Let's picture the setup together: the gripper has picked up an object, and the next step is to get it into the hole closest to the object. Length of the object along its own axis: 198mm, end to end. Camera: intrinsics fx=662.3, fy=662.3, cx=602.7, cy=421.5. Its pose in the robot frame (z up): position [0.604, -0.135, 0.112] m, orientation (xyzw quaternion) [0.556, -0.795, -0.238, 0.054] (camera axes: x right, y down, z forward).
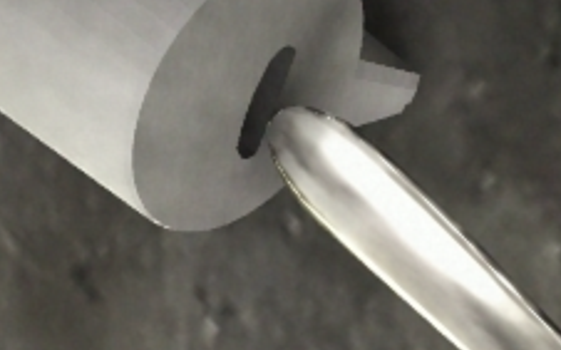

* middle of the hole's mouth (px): [262, 105]
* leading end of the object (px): [275, 121]
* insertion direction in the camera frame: [-0.79, -0.60, -0.14]
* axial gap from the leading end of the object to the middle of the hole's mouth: 1.1 mm
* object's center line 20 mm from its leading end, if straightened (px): [420, 233]
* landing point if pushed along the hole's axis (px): [267, 114]
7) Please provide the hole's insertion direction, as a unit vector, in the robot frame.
[0.86, 0.51, 0.00]
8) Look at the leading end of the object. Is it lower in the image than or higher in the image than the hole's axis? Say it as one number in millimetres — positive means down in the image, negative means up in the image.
0.5
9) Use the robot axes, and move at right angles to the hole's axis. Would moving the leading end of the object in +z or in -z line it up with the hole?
+z
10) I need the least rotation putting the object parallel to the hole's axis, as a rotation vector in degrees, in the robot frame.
[2, -3, 4]
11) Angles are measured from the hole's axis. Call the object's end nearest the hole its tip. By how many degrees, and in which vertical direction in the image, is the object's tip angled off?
5° up
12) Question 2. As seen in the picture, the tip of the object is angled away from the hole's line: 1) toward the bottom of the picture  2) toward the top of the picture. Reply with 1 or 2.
2
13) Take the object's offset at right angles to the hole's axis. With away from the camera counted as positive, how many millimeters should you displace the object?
-1.9 mm
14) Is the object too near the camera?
No
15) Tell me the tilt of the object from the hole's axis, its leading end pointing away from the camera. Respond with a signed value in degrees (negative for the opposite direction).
2
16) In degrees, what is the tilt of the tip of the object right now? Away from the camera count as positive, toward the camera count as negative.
+2°
